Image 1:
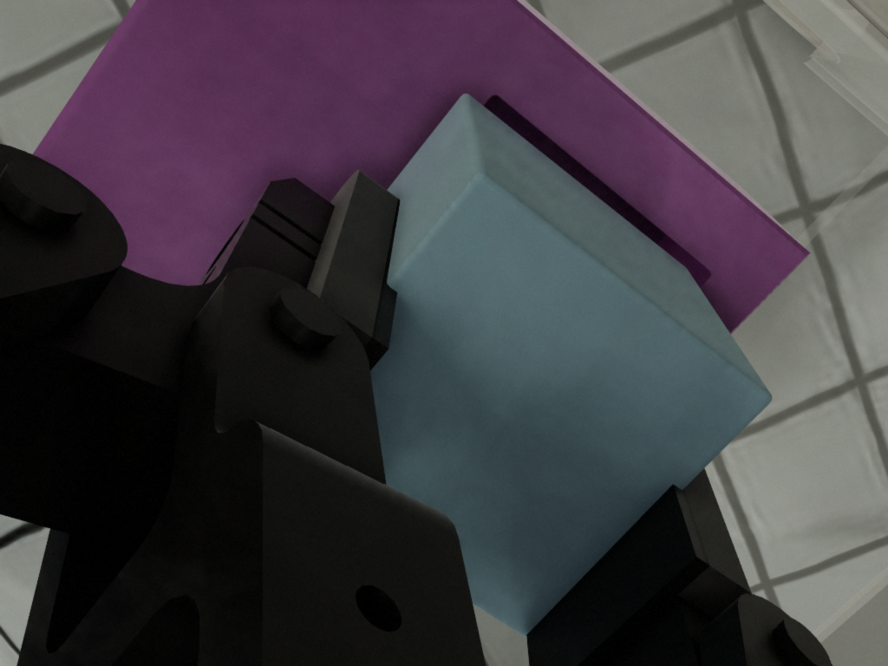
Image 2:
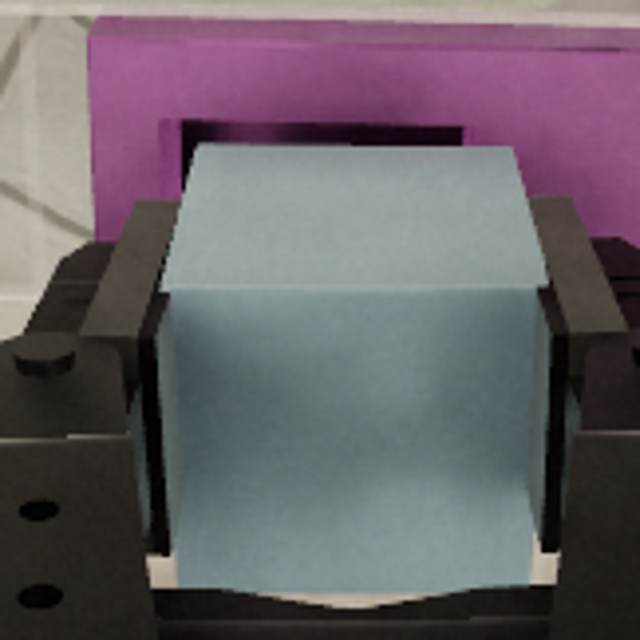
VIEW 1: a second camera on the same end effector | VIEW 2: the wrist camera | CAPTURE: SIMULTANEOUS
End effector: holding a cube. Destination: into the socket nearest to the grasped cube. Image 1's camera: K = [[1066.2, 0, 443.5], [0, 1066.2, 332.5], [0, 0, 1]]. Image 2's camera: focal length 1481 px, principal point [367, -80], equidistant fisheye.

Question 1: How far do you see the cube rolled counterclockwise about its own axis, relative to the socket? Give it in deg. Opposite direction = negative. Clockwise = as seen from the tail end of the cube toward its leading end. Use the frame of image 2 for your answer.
1

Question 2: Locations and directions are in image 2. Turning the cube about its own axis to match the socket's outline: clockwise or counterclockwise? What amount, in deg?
1° clockwise

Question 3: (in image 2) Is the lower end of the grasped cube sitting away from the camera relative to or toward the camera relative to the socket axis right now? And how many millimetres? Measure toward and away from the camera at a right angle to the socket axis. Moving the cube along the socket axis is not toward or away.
0.4 mm toward

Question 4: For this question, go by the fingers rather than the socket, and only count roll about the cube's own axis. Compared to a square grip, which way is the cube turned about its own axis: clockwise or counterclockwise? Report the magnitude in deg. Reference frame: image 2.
1° clockwise

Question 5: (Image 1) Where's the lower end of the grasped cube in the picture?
[486, 292]

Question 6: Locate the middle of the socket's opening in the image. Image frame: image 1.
[511, 295]

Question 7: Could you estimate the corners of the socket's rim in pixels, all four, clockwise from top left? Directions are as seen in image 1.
[494, 92], [713, 273], [526, 469], [310, 317]

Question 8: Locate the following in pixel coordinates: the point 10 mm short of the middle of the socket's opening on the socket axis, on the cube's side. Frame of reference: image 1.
[518, 326]

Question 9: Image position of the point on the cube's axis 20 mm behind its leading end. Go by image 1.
[497, 361]

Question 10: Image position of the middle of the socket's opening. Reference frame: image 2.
[316, 267]

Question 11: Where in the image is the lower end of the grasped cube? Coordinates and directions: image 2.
[353, 285]

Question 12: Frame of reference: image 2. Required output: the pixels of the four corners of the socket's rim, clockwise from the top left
[157, 118], [480, 125], [464, 400], [166, 393]

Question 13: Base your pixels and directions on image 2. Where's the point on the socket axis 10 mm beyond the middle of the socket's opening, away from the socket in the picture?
[314, 307]

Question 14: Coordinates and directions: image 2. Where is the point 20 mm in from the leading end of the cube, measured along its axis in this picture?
[354, 373]

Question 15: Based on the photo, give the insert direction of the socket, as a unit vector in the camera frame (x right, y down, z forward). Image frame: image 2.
[-0.01, -0.23, 0.97]

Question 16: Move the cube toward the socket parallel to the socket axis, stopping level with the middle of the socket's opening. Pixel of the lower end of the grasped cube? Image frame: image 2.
[353, 265]

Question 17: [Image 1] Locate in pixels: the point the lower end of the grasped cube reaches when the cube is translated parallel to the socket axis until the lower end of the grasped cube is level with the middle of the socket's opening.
[484, 277]
